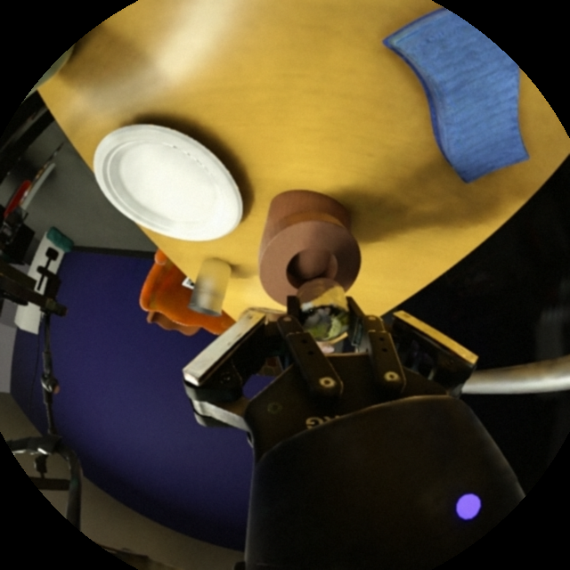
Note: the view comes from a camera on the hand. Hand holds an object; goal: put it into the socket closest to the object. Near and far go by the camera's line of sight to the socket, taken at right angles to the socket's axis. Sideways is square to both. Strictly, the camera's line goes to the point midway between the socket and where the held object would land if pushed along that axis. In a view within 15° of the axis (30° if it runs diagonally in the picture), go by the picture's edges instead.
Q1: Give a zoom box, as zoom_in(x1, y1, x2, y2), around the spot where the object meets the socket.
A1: zoom_in(250, 220, 380, 350)
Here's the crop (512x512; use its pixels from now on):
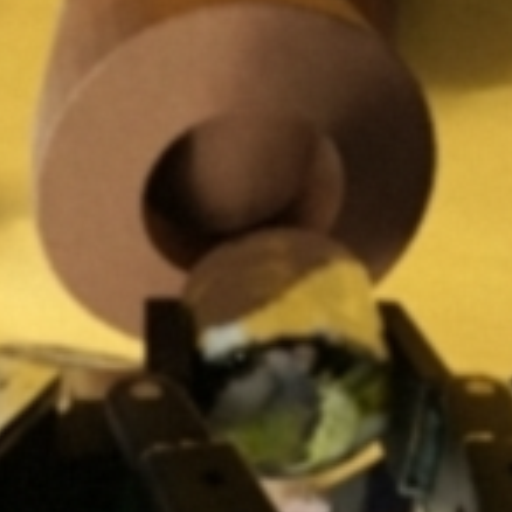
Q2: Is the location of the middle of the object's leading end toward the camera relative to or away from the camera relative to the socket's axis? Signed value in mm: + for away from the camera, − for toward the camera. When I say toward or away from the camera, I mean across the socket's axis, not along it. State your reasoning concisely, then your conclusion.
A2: Leading end at x=275, y=306, socket at x=244, y=200
Gap along the axis ≈ 20.8 mm
Pushed straight in, it lands at x=252, y=245
Its miss has a component of 44.7 px away from the camera
Scale that way ≈ 3.72 px/mm
Offset = 44.7 / 3.72 = 12.0 mm
Final answer: +12.0
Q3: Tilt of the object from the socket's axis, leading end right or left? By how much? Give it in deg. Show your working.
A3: Leading end at x=275, y=306
30 mm back along its center line: x=290, y=418
If it were straight, that would be at x=314, y=416
The difference has a component of 22.8 px left
At about 5.72 px/mm, that's 22.8 / 5.72 = 4.0 mm
Its back end leans asin(4.0 / 30) = 8° that way, so its leading end points right
Final answer: right, 8°
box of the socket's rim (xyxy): [140, 107, 342, 282]
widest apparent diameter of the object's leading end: 194 px
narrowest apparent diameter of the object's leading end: 146 px
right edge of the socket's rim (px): x=340, y=163
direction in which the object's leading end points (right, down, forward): [0.03, -0.61, 0.80]
